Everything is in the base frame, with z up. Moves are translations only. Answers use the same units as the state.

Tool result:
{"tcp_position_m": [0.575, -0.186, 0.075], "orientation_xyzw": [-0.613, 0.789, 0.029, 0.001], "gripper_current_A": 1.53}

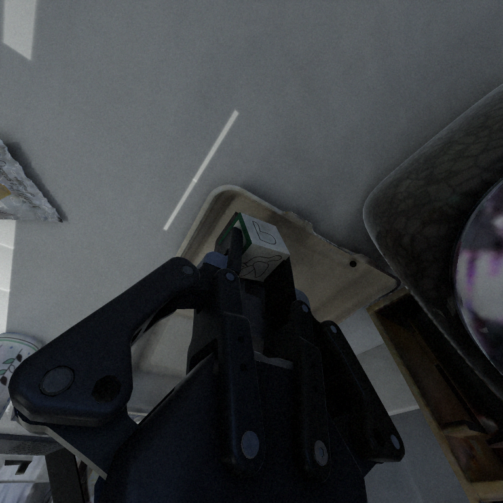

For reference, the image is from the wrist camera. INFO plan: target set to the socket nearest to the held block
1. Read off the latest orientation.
[-0.613, 0.789, 0.029, 0.001]
